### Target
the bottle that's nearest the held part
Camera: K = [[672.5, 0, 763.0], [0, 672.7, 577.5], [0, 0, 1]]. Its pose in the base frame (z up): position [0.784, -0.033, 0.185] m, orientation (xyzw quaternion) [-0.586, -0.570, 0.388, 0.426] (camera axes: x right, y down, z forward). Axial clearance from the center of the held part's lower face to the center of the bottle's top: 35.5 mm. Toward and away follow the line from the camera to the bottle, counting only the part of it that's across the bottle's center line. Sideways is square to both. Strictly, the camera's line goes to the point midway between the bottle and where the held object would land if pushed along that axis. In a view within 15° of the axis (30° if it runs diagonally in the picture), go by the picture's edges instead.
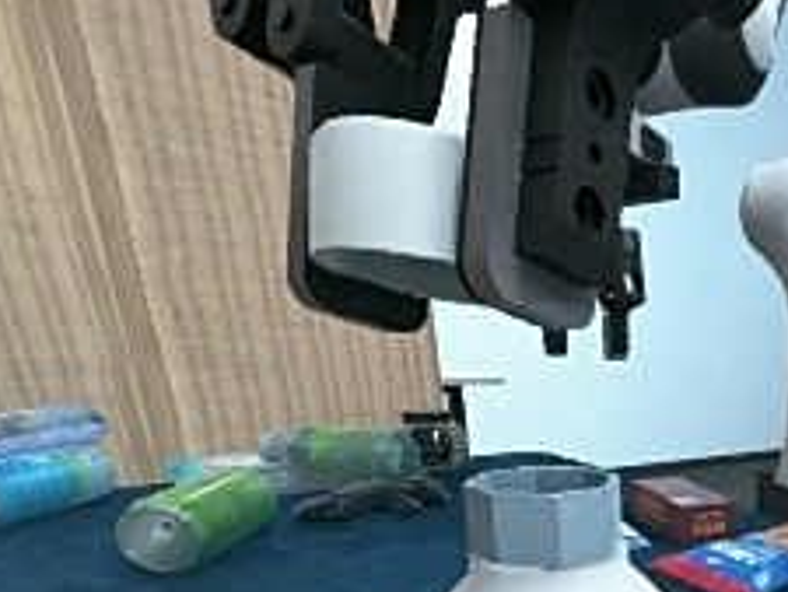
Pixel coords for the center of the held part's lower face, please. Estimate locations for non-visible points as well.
[439, 282]
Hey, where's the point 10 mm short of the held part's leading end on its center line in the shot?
[440, 218]
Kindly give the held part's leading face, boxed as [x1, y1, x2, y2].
[310, 246, 551, 309]
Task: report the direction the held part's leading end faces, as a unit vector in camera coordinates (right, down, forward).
[-0.10, 0.98, 0.17]
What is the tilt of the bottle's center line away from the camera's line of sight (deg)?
79
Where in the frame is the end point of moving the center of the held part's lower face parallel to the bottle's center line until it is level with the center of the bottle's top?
[464, 490]
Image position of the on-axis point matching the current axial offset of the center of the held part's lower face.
[529, 289]
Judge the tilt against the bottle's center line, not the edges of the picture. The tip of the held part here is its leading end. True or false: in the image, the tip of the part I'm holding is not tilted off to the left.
False
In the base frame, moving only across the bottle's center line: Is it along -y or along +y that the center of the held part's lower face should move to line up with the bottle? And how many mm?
12 mm +y
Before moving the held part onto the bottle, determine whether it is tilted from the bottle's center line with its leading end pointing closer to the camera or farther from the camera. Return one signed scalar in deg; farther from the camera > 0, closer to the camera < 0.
-8
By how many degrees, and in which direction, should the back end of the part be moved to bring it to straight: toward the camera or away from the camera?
8°, toward the camera
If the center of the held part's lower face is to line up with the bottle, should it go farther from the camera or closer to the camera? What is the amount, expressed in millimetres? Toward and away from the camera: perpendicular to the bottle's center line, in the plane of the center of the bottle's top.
Can't tell exactly from this view: somewhere between 3 mm farther and 18 mm farther. A closer look or another angle would help.
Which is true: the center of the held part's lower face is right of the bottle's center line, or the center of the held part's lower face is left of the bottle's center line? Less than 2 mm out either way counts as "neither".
Left
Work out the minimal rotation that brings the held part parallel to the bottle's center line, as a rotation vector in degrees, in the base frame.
[5, 10, 0]
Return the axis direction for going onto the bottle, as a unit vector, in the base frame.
[0.00, 0.00, -1.00]
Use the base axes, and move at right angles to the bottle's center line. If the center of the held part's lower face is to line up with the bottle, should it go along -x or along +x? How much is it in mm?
12 mm -x
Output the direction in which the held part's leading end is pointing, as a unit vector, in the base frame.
[0.17, -0.08, -0.98]
